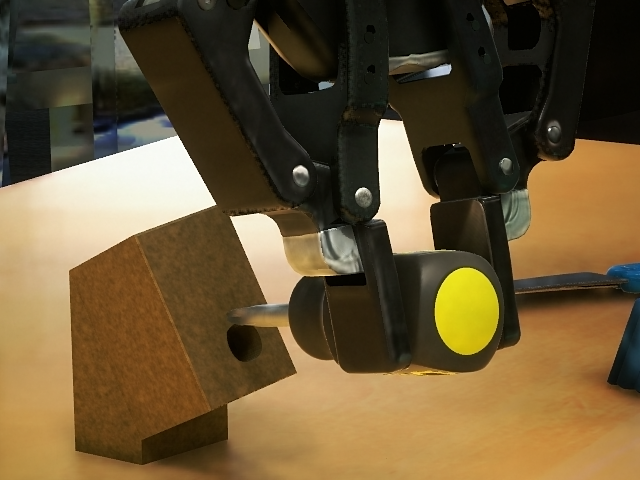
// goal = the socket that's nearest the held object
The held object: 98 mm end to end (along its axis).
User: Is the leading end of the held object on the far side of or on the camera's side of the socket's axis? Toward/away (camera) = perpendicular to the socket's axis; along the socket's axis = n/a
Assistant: Camera's side
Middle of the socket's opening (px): (244, 341)
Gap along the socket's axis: 10.4 mm
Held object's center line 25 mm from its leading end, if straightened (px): (280, 292)
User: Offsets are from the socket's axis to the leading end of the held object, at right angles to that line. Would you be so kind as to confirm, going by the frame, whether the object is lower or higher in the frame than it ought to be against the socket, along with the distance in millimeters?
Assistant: Higher, 8.1 mm
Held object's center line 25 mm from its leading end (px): (285, 315)
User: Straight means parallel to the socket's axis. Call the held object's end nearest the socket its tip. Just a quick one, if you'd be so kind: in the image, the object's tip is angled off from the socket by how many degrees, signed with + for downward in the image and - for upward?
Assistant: -14°
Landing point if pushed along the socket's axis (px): (209, 326)
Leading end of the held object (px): (229, 316)
